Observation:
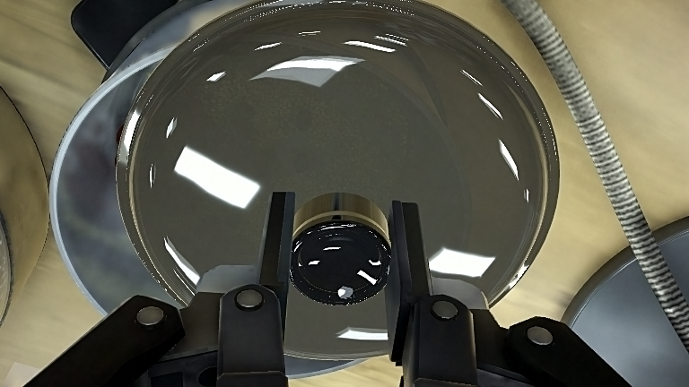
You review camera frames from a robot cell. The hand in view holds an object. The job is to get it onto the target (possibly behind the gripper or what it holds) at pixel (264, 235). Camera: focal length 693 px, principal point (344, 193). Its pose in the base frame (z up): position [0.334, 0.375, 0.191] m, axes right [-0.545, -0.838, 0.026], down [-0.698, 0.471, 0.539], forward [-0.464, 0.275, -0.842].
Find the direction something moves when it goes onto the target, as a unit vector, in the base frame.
[0.00, 0.00, -1.00]
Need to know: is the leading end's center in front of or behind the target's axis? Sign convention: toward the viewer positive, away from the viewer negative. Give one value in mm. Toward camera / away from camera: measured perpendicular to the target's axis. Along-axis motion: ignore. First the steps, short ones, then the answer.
Leading end at (339, 201), target at (264, 235)
Gap along the axis ≈ 4.6 mm
Pushed straight on, it lands at (338, 192)
Its miss has a component of 46.1 px toward the viewer
Scale that way ≈ 2.83 px/mm
Offset = 46.1 / 2.83 = 16.3 mm
Final answer: +16.3
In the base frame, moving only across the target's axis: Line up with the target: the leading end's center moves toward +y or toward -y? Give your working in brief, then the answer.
Move to the right ≈ -21.1 mm, along [-0.61, -0.80, 0.00]
Move away from the viewer ≈ 16.3 mm, along [-0.80, 0.61, 0.00]
y: -21.1 × -0.8 + 16.3 × 0.61 = 26.8 mm
Final answer: +y
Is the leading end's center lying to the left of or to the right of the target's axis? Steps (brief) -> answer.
Leading end at (339, 201), target at (264, 235)
Gap along the axis ≈ 4.6 mm
Pushed straight on, it lands at (338, 192)
Its miss has a component of 72.4 px to the right
Scale that way ≈ 3.44 px/mm
Offset = 72.4 / 3.44 = 21.0 mm
Final answer: right
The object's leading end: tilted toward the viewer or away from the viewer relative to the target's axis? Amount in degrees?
toward, 1°
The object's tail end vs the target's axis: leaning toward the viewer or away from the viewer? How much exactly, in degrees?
away, 1°
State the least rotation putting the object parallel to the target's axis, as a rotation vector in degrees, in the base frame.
[1, 0, 0]
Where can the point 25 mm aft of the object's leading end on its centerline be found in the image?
(339, 257)
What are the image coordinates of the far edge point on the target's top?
(262, 381)
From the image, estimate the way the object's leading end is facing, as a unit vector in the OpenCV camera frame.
[-0.01, -0.55, 0.83]
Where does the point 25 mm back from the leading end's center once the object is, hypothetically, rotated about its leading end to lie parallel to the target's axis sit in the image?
(341, 256)
